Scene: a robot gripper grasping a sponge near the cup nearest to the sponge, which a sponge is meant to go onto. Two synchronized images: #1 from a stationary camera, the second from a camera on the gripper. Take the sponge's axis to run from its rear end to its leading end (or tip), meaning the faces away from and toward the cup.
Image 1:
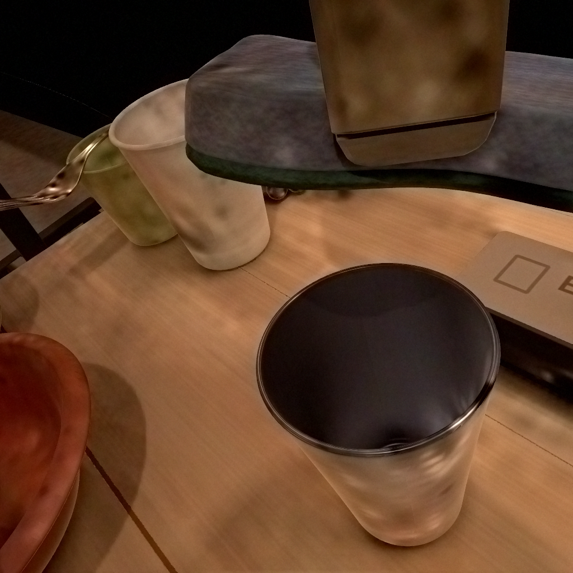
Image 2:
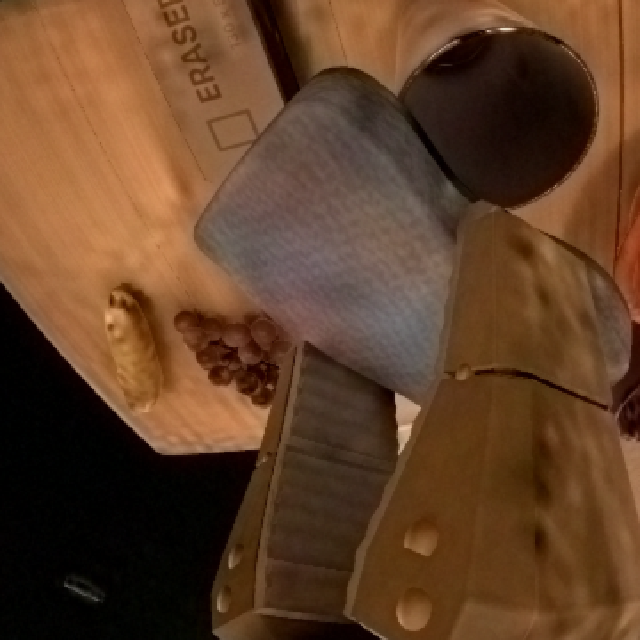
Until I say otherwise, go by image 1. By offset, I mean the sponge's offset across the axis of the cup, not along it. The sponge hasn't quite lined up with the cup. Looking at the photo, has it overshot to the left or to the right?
It has overshot to the right.
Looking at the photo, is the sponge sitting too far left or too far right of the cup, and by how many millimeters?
Too far right, 20.1 mm
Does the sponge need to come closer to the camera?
Yes.
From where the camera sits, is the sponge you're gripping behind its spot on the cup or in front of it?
Behind
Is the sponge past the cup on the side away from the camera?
Yes
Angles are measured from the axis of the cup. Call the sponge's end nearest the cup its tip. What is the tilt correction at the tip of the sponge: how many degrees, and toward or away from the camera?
10° away from the camera
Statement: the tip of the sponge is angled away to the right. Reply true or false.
false
